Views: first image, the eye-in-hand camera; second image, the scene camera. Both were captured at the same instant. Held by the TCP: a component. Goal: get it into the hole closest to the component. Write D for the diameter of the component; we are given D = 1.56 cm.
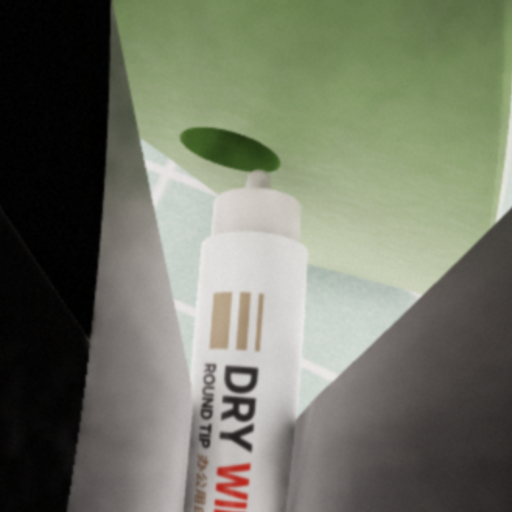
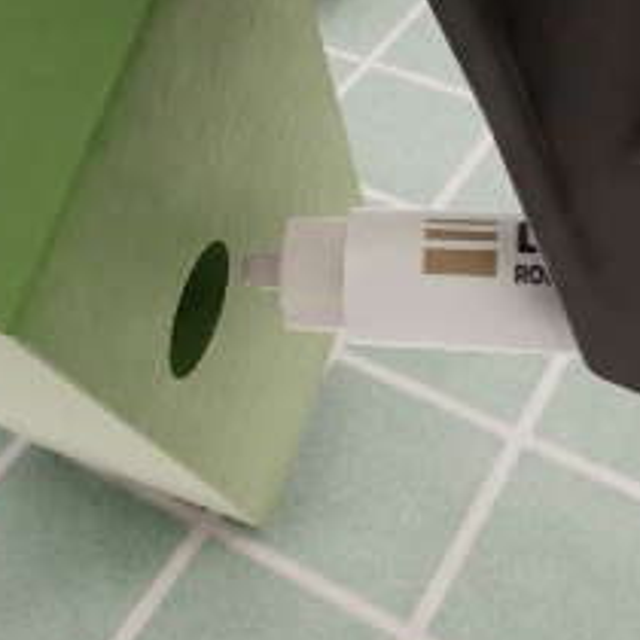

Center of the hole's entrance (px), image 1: (229, 151)
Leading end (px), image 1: (260, 170)
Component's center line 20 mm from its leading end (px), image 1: (251, 293)
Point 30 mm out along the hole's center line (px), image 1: (175, 326)
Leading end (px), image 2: (240, 270)
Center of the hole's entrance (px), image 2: (200, 309)
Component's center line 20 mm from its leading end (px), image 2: (413, 277)
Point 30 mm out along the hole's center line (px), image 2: (453, 390)
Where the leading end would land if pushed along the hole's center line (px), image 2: (219, 264)
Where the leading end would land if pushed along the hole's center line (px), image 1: (264, 155)

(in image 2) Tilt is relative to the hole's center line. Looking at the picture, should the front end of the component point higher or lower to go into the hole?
higher

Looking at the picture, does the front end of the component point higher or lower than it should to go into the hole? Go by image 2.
lower

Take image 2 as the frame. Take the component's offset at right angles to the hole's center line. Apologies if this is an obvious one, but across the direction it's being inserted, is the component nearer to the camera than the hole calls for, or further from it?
further

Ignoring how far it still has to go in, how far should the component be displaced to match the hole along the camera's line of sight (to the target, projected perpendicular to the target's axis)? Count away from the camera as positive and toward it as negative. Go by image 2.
-2.0 mm

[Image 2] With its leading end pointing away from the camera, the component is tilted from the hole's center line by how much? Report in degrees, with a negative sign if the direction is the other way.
-2

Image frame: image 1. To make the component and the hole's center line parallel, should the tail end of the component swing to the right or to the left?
Left

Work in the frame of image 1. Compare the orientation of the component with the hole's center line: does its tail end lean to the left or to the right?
Right

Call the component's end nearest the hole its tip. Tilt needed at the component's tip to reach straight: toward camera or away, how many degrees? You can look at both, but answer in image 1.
Toward, 9°

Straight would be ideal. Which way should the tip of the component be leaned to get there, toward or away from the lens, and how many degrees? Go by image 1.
Toward the lens, 9°
